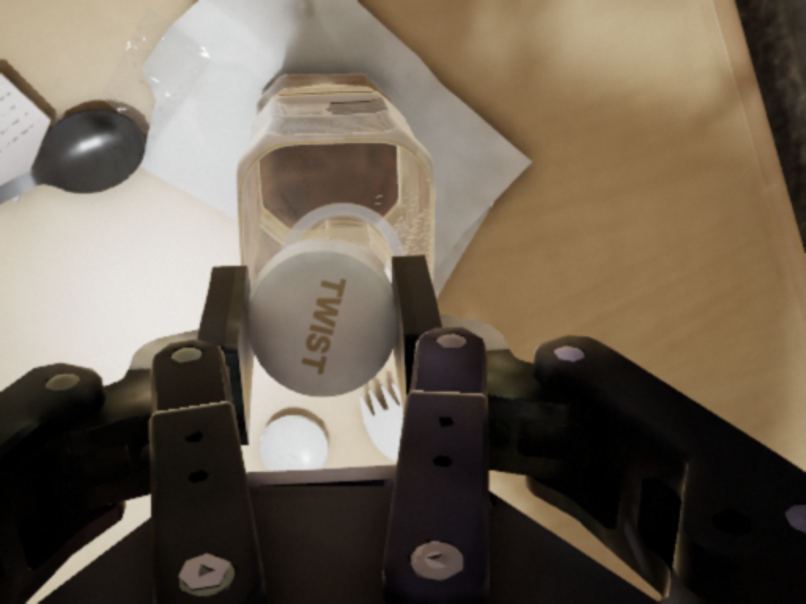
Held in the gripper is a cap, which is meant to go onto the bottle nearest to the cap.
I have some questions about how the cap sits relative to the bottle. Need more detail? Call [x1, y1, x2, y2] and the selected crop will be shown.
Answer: [170, 150, 430, 410]
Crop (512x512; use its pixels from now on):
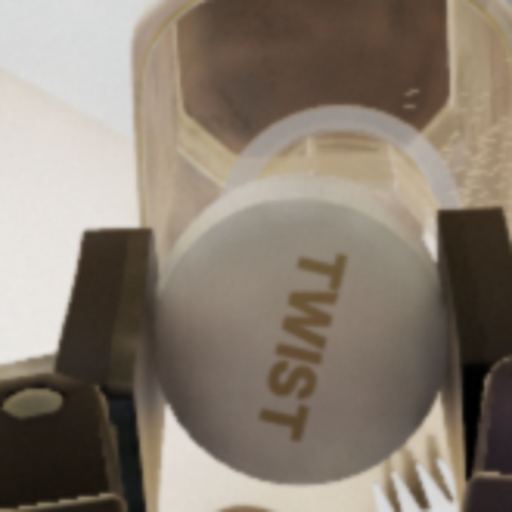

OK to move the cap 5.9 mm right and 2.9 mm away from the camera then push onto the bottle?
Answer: Not yet. Swing the cap's rear end 14° away from the camera, pivoting on its leading end. Then make that move, and guide it straight on.
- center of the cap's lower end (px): [300, 316]
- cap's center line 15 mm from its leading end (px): [300, 333]
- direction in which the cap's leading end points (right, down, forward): [-0.09, -0.11, 0.99]
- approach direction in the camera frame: [-0.10, -0.34, 0.93]
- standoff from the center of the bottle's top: 20.9 mm
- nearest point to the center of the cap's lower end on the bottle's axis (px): [355, 334]
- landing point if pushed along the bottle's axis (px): [297, 256]
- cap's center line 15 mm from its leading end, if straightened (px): [303, 366]
